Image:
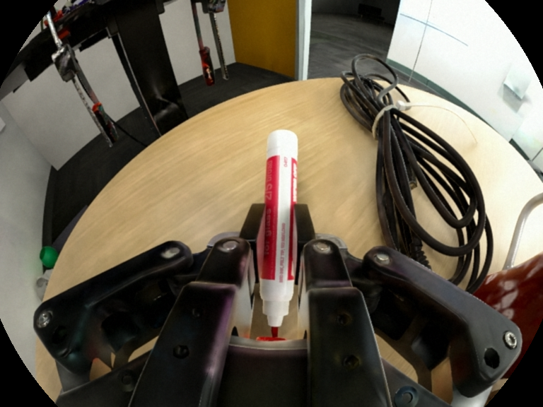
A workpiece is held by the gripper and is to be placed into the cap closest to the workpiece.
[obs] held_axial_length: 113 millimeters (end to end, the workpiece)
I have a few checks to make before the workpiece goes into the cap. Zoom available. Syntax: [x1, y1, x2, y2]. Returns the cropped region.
[210, 260, 310, 360]
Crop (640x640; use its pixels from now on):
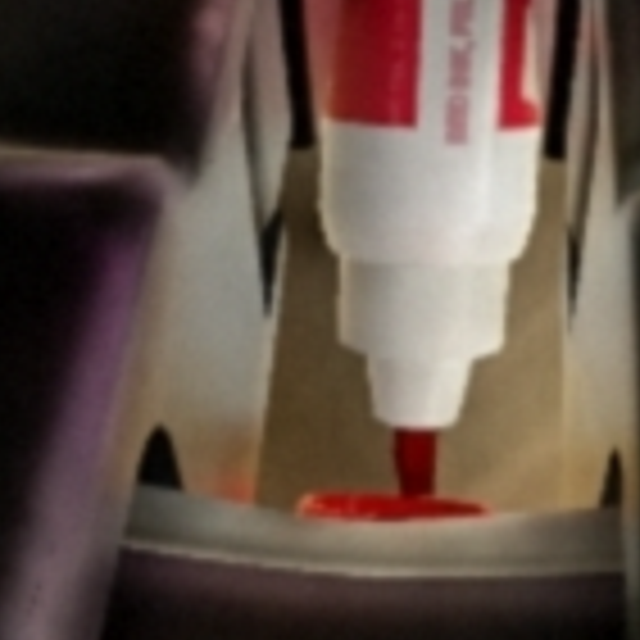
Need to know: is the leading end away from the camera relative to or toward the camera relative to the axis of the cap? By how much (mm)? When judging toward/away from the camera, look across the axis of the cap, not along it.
Unclear from this view: probably between 4.0 mm toward and 10.0 mm away. I'd look again from closer, or from another side.
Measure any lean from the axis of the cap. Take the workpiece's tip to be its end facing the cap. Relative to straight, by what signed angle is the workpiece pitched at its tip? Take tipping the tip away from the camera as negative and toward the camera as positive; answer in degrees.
-15°
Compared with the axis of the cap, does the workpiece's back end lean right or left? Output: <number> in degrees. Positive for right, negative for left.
1
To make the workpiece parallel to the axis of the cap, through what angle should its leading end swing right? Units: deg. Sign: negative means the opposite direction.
1
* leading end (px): (414, 492)
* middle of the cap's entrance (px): (397, 507)
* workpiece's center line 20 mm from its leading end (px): (426, 259)
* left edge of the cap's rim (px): (309, 503)
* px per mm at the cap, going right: 12.8
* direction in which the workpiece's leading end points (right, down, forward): [-0.05, 0.96, -0.29]
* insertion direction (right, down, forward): [-0.04, 0.85, -0.52]
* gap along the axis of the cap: 1.4 mm
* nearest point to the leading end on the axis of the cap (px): (398, 492)
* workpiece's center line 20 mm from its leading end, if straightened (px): (423, 255)
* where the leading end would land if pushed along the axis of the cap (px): (413, 508)
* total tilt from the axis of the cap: 15°
